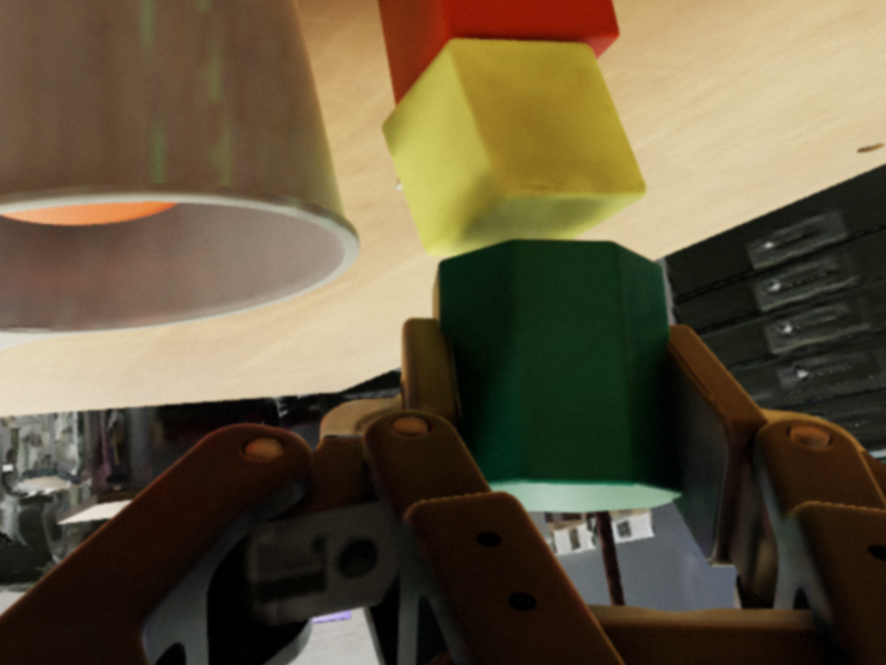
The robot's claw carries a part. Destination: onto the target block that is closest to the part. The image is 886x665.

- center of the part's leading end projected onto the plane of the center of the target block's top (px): (533, 229)

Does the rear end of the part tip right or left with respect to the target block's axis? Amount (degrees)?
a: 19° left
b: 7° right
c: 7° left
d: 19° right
c

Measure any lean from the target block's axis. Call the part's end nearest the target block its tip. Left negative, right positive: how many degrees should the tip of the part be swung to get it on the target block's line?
-7°

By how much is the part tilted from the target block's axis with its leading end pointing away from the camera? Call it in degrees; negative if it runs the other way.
7

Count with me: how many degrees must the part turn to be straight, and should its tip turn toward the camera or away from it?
7 degrees, toward the camera.
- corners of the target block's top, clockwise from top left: (424, 260), (505, 199), (653, 197), (552, 254)
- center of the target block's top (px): (531, 230)
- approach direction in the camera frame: [-0.12, -0.94, 0.30]
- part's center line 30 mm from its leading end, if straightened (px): (575, 452)
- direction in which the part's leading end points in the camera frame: [0.02, -0.92, 0.40]
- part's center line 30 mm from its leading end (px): (552, 451)
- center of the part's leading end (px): (542, 277)
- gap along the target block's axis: 9 mm
